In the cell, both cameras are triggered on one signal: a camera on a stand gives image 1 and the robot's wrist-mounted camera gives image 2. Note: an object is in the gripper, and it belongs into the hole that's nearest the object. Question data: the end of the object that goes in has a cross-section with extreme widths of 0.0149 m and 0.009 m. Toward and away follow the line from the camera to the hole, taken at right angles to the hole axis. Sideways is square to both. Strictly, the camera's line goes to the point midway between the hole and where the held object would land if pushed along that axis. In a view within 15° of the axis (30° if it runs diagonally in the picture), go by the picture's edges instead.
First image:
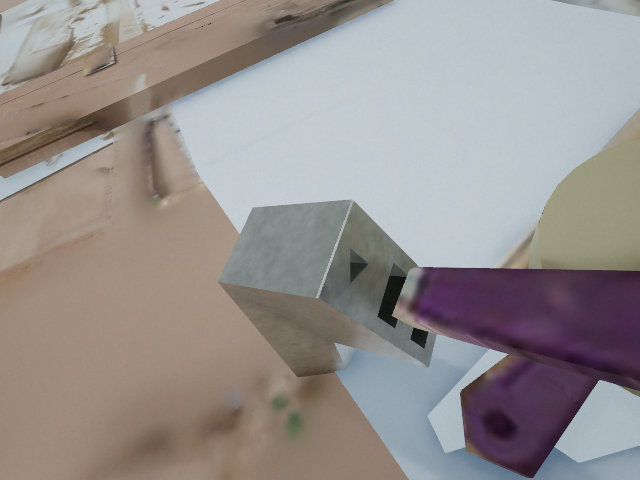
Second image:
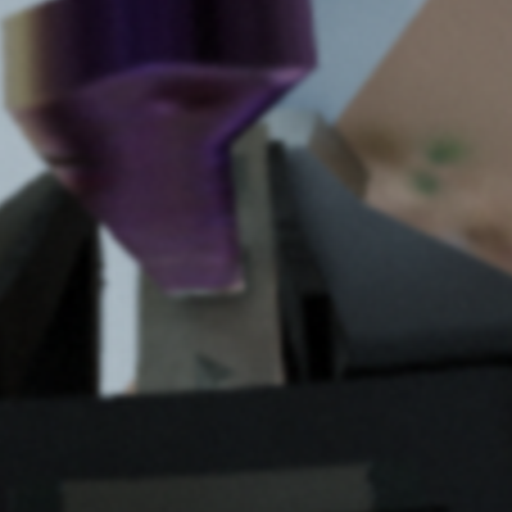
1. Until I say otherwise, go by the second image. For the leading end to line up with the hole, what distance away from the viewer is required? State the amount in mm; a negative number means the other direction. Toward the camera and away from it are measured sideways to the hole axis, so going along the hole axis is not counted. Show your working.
The second image: leading end at (204, 269), hole at (207, 273)
The first image: leading end at (410, 297), hole at (394, 295)
Let g be the gap along the axis, d the offset away from the second image's camera, and s the offset to the right in the second image
s ≈ -0.3 mm
In the second image it looks 1.0 mm out along the axis: 0.39 g + 0.92 d = 1.0
In the first image it looks 4.3 mm out along the axis: 0.85 g + 0.52 d + 0.03 s = 4.3
Solving: g = 5.9 mm, d = -1.4 mm
=> 1.4
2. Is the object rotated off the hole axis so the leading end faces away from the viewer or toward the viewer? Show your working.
If it were straight, the object would be seen about 23° from end-on
It's seen about 11° from end-on
Its rear end leans 23 - 11 = 12° toward the viewer, so its leading end points away from the viewer
=> Away
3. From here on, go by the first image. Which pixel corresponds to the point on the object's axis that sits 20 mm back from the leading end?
(480, 307)
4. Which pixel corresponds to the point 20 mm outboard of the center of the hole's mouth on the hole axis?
(465, 305)
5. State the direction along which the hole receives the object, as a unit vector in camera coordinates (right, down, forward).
[-0.73, -0.01, 0.69]
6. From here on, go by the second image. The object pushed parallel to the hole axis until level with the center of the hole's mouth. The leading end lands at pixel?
(209, 281)
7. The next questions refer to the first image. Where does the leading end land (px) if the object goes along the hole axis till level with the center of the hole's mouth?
(391, 294)
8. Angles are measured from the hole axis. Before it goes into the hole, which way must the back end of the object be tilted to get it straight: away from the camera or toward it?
The back end must be tilted 13° away from the camera.
